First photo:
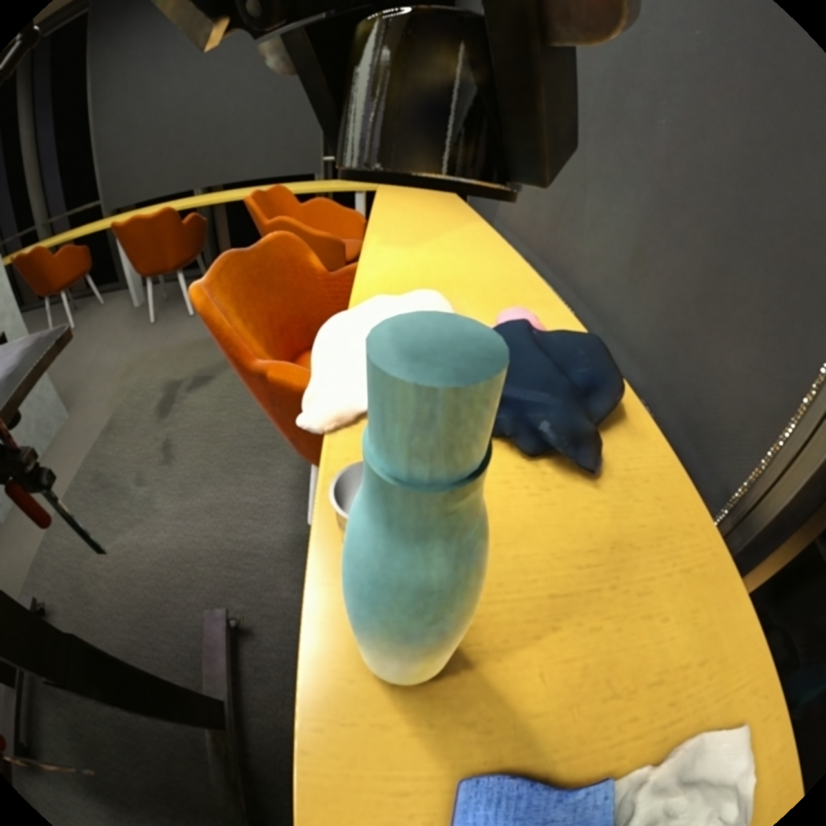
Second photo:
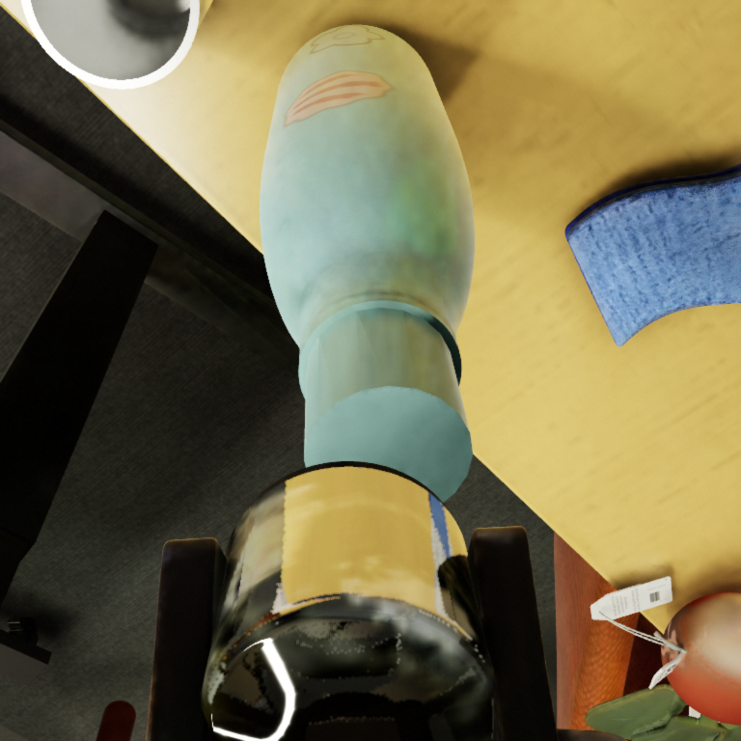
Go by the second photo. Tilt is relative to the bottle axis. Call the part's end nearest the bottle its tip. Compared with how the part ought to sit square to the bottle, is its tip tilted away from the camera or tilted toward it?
Away from the camera
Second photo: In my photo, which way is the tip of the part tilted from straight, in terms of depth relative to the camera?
Away from the camera
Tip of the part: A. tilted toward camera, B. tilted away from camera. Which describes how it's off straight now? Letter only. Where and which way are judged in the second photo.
B
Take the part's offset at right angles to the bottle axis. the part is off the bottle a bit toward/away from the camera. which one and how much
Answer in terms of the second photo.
toward, 5 mm
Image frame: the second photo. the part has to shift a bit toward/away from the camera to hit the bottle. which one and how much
away, 5 mm
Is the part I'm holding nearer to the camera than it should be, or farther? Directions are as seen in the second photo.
It's nearer than it should be.
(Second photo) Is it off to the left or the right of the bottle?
left
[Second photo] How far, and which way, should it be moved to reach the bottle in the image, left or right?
8 mm right
